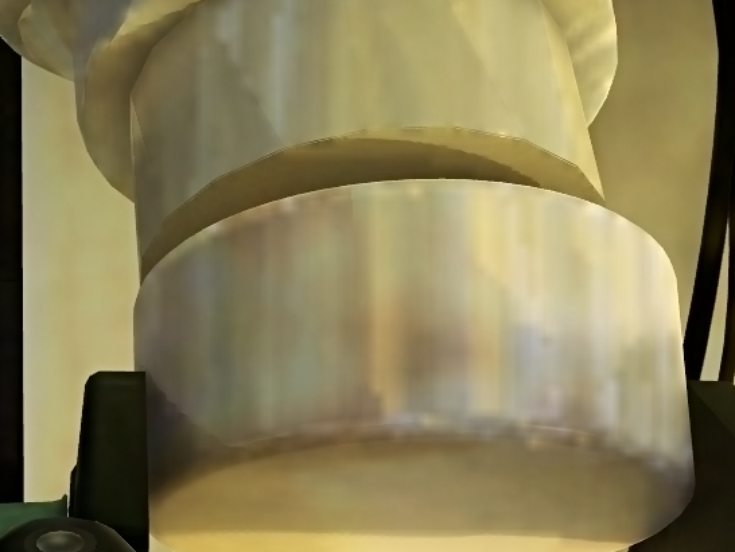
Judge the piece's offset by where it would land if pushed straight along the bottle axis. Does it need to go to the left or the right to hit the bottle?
left
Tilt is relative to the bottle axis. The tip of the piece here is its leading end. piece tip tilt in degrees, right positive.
5
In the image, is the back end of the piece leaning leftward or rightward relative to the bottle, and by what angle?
Leftward, 5°
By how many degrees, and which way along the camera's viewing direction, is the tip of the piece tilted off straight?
5° toward the camera
